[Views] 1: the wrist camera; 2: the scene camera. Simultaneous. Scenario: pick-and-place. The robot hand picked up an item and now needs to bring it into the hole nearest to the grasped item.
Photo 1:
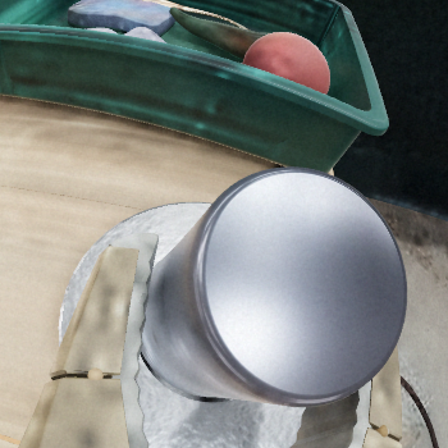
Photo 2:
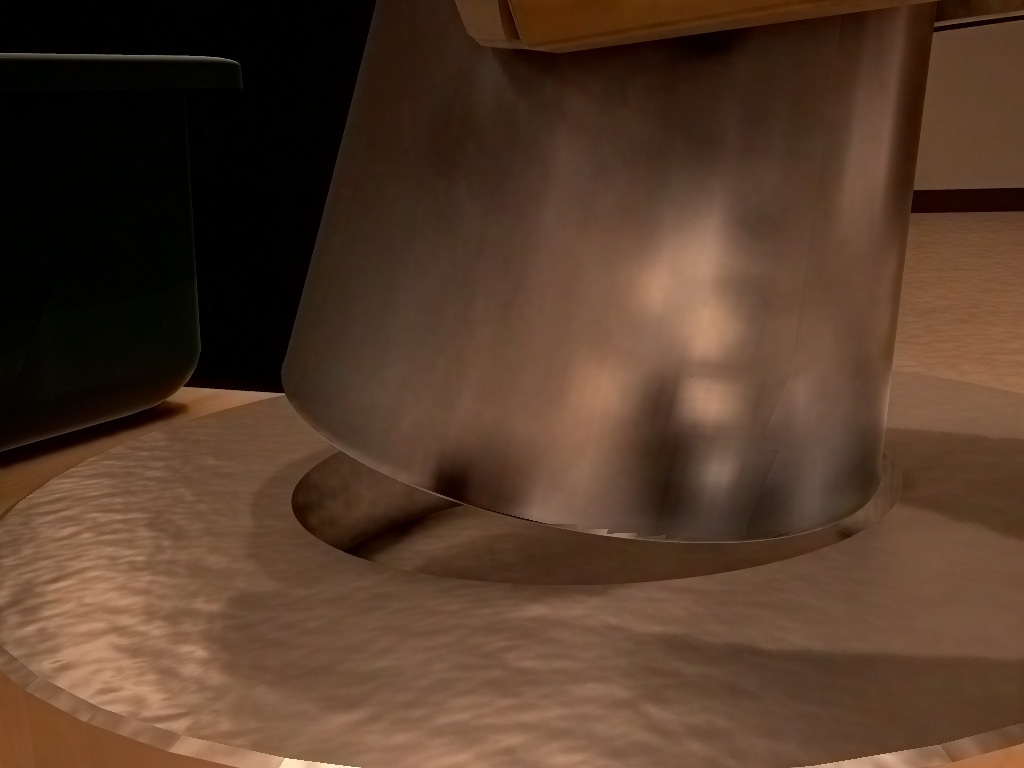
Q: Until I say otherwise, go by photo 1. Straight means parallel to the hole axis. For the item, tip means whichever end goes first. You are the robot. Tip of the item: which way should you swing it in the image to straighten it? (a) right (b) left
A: b
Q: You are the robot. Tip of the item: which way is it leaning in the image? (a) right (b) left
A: a
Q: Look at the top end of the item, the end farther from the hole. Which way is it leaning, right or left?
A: Left
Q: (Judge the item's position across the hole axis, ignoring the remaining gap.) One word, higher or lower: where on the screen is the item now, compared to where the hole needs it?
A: higher
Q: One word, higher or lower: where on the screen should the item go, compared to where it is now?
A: lower
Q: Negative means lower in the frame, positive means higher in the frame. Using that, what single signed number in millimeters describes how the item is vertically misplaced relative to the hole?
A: +1.1 mm
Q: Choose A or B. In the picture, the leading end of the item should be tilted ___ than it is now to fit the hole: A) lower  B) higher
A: A
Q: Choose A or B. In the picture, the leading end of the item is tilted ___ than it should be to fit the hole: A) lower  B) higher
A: B
